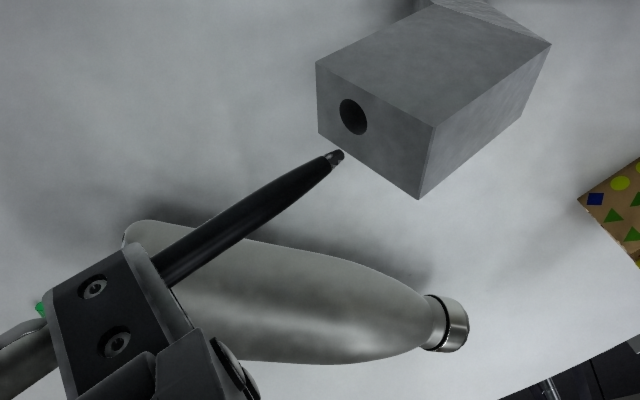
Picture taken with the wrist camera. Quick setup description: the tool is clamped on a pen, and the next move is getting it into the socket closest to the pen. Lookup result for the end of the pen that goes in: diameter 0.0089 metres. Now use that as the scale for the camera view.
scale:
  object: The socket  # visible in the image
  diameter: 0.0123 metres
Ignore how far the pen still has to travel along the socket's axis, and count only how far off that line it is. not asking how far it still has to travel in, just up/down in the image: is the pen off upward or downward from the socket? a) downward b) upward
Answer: a
